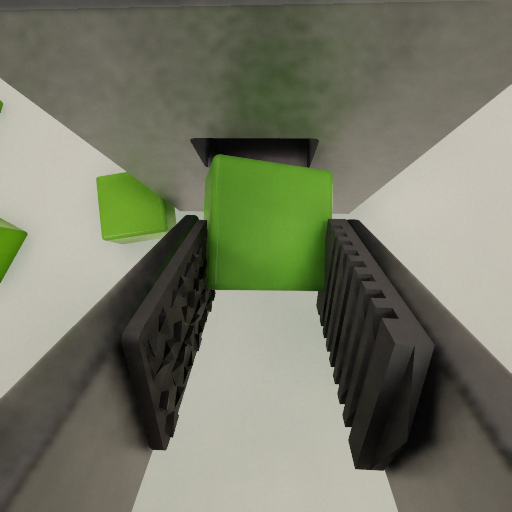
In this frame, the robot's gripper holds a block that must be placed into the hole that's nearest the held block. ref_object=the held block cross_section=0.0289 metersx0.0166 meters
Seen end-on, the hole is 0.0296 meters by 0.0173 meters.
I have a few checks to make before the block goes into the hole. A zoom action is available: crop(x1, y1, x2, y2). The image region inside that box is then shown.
crop(110, 120, 420, 430)
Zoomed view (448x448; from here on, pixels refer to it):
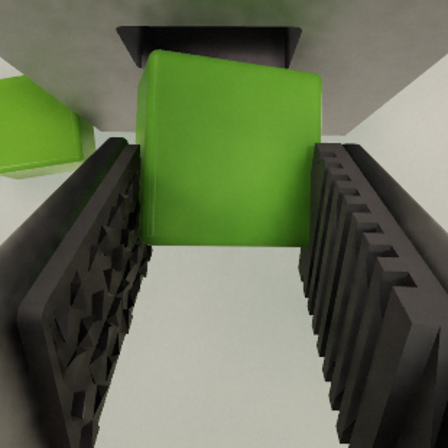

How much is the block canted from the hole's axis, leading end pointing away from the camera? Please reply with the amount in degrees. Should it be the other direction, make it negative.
-1

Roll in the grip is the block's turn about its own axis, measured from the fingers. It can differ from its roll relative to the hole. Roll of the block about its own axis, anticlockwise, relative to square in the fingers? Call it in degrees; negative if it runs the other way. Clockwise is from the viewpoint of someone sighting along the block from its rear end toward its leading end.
-19

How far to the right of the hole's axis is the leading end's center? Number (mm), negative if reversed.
+3.0

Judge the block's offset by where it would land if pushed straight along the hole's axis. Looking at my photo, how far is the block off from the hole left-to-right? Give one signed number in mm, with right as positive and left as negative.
+3.0 mm

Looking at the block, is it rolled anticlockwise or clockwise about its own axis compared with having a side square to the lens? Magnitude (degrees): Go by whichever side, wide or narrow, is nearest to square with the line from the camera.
clockwise, 18°

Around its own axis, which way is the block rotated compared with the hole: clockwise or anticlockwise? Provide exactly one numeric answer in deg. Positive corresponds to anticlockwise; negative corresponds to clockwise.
-19

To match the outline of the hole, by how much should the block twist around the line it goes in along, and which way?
Anticlockwise, 19°.
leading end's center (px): (226, 76)
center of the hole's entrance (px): (210, 50)
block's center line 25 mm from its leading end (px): (221, 220)
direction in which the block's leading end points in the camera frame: [0.03, -1.00, 0.05]
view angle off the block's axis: 71°
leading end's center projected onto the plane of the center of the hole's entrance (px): (227, 49)
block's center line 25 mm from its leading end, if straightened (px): (222, 220)
